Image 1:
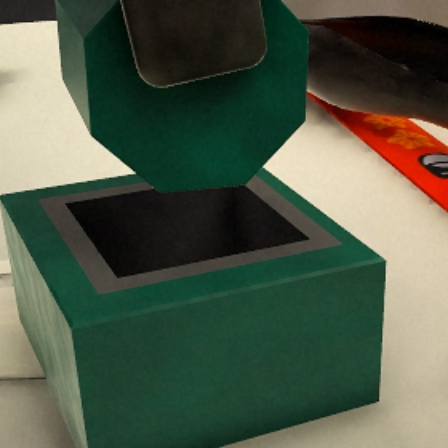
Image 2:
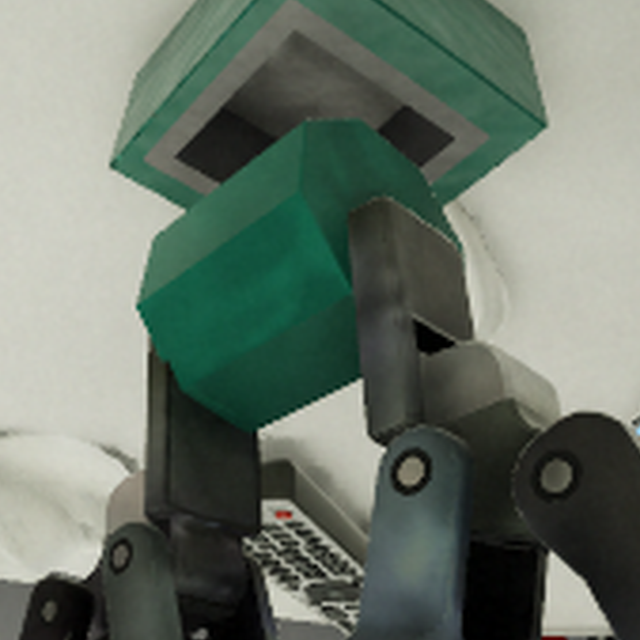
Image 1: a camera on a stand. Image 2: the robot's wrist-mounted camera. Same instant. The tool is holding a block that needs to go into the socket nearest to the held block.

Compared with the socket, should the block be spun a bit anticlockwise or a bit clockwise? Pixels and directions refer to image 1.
anticlockwise
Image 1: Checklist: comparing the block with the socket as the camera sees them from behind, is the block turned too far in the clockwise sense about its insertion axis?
Yes
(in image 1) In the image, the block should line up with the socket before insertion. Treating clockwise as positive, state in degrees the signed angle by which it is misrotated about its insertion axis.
+6°
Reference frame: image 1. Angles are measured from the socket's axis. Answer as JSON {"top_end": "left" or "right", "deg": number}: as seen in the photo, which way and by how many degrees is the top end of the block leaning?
{"top_end": "right", "deg": 2}
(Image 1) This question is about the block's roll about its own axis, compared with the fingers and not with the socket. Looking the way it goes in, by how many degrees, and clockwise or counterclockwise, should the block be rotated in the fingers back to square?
It should be rotated 5° clockwise back to square.
